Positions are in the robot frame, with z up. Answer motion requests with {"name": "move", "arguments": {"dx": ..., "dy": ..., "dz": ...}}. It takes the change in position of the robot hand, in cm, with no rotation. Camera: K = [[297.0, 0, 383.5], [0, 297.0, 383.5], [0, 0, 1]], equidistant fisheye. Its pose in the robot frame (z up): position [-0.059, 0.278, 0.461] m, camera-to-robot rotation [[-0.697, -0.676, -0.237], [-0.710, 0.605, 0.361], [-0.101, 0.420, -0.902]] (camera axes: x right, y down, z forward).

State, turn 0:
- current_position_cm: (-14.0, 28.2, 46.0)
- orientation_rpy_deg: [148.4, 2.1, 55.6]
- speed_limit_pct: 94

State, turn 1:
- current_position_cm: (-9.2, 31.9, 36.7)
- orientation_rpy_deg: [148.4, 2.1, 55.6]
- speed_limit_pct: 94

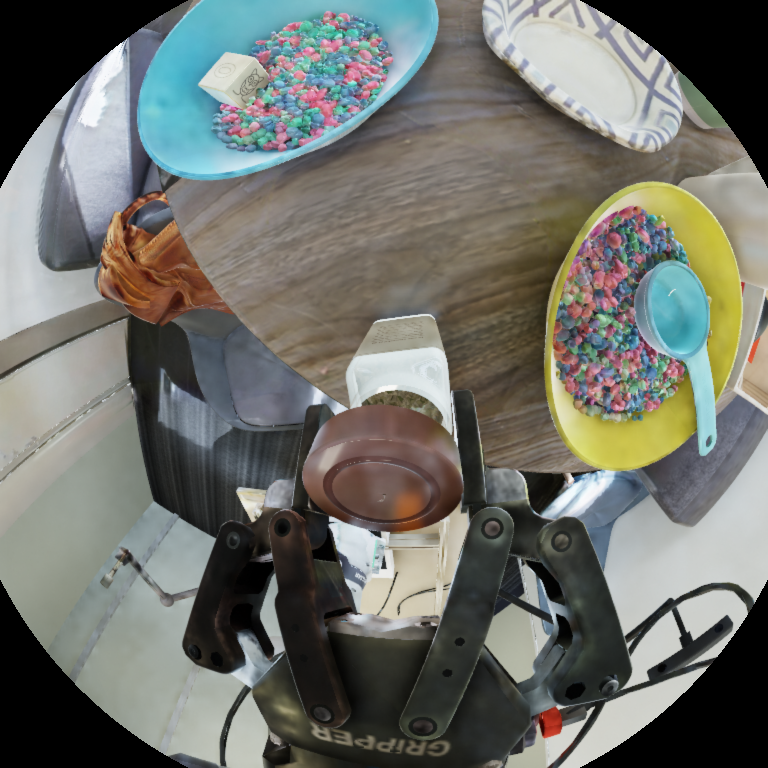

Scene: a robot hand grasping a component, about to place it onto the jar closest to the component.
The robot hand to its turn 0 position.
{"name": "move", "arguments": {"dx": -4.8, "dy": -3.7, "dz": 9.3}}

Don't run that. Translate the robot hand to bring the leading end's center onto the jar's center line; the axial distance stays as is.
{"name": "move", "arguments": {"dx": -0.3, "dy": 0.0, "dz": 0.0}}
